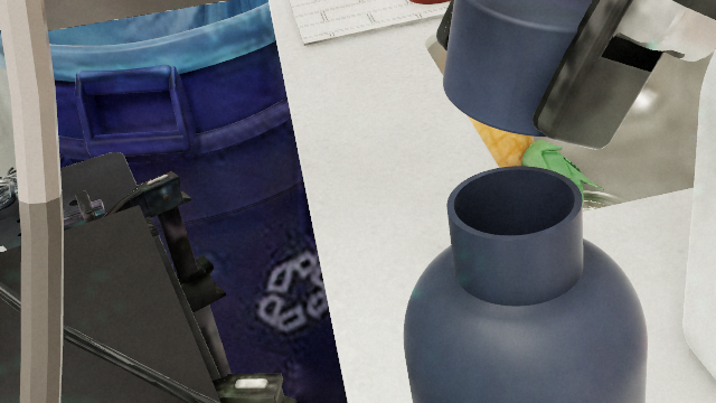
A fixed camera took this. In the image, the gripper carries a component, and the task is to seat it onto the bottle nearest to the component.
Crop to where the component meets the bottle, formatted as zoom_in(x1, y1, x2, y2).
zoom_in(360, 0, 700, 340)
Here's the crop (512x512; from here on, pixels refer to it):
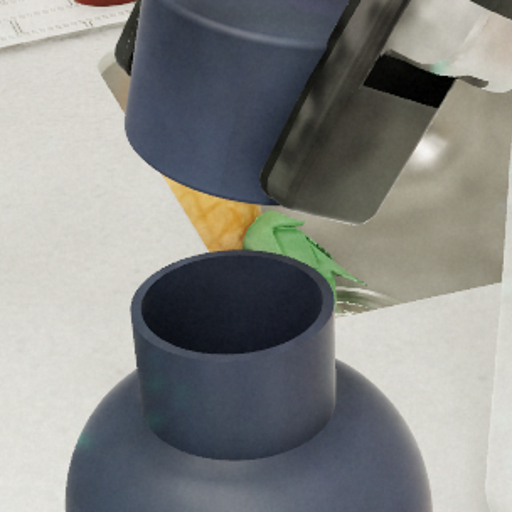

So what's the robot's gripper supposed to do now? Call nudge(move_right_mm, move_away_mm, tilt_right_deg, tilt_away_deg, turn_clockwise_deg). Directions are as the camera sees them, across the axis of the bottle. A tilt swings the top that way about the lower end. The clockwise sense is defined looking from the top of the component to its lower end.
nudge(-4.6, -2.3, -13, 2, 0)

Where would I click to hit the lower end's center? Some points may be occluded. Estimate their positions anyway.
[248, 142]

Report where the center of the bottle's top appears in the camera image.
[230, 302]

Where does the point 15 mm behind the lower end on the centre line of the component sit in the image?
[265, 60]

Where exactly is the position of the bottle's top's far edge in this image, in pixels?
[228, 249]

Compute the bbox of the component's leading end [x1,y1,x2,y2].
[124, 84, 375, 209]

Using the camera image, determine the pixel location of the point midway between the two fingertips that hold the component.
[224, 147]

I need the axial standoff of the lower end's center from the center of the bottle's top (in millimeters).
30.6

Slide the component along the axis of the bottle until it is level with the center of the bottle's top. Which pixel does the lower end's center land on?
[255, 293]

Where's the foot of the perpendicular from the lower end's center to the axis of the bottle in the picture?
[220, 150]

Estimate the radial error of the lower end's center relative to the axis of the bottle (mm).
5.1
